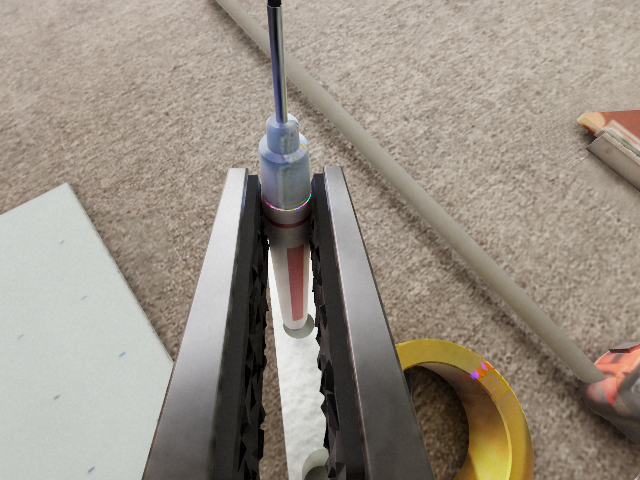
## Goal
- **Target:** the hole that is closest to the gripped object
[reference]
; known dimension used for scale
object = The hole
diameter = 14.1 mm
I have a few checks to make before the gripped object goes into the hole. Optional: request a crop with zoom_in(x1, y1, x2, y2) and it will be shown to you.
zoom_in(240, 250, 370, 380)
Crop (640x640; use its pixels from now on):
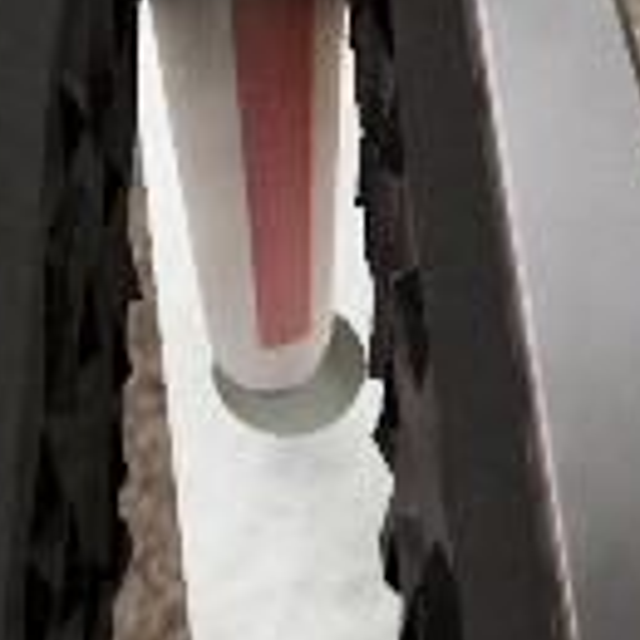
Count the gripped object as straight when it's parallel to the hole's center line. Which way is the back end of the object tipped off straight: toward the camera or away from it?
The back end is tipped toward the camera.
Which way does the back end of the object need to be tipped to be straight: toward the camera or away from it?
The back end needs to be tipped away from the camera.
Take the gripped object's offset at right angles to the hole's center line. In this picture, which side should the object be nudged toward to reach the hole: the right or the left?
It should be nudged toward the right.
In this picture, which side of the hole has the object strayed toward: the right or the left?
It has strayed toward the left.
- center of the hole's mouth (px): (289, 365)
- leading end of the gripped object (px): (271, 363)
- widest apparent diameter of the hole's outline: 156 px
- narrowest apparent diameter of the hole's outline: 137 px
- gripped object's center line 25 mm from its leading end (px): (265, 266)
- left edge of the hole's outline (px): (211, 370)
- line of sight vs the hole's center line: 31 degrees
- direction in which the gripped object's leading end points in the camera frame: [-0.05, 0.52, 0.85]
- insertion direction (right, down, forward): [-0.03, 0.71, 0.70]
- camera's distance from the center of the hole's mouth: 14.8 cm
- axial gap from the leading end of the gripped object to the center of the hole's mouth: 0.11 cm
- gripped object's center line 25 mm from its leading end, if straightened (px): (263, 197)
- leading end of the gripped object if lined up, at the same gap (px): (289, 359)
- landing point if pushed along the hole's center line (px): (272, 369)
